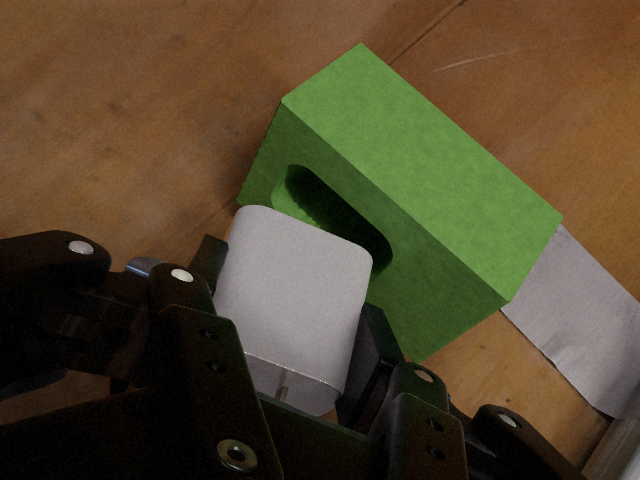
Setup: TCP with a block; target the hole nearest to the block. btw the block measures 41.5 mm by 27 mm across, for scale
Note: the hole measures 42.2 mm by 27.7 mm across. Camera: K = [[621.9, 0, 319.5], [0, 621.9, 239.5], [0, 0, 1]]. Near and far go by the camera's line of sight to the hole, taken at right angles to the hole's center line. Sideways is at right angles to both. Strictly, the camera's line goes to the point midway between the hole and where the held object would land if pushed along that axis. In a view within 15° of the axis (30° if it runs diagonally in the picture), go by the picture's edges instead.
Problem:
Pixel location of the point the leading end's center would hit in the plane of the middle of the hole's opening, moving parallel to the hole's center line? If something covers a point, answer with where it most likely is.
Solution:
(325, 222)
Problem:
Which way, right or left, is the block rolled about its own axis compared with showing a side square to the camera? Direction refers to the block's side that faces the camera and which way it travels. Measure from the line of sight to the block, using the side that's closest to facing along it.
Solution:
right
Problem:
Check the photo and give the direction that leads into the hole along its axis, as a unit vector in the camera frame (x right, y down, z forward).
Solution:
[0.57, -0.57, 0.60]
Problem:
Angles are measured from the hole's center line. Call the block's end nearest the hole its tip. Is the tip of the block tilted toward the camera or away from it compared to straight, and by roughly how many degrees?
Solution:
Away from the camera, 2.3°
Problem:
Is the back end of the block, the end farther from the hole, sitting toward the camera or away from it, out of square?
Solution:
Toward the camera
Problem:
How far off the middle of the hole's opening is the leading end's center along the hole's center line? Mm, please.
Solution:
13.9 mm
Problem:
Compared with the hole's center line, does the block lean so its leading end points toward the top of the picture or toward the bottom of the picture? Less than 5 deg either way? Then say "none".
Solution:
up
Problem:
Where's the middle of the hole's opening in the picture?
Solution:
(329, 226)
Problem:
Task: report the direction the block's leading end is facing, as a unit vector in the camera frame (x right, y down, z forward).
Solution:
[0.22, -0.79, 0.57]
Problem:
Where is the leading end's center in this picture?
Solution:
(298, 249)
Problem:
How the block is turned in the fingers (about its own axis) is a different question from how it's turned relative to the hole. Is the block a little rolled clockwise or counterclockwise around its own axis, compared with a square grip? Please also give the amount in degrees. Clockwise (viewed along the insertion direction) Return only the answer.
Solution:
clockwise, 0.4 deg
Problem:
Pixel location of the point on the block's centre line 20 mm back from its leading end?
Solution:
(280, 308)
